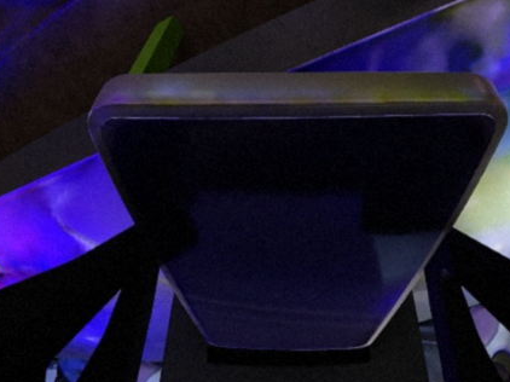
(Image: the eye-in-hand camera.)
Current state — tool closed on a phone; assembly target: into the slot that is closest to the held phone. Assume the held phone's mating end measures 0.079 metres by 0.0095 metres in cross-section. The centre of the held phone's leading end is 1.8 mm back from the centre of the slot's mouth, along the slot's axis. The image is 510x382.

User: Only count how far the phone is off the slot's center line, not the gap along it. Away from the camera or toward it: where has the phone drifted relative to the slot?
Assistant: Away from it

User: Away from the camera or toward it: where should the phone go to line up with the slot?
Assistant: Toward it

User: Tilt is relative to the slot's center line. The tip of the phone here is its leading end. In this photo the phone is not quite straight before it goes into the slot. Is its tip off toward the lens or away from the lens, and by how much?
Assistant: Away from the lens, 5°

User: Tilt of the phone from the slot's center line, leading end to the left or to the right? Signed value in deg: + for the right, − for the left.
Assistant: 0

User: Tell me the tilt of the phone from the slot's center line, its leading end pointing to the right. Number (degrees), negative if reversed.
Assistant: 0

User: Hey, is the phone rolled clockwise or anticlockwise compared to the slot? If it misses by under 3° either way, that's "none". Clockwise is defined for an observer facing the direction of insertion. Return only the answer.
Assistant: none

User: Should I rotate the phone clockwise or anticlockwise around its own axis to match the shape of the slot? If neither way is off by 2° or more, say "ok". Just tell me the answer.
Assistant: ok
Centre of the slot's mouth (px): [288, 356]
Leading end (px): [289, 341]
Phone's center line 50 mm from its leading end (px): [291, 310]
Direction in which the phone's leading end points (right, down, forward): [0.01, 0.76, 0.65]
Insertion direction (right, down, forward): [0.00, 0.81, 0.59]
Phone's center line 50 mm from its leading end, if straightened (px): [292, 301]
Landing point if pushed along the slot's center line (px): [289, 342]
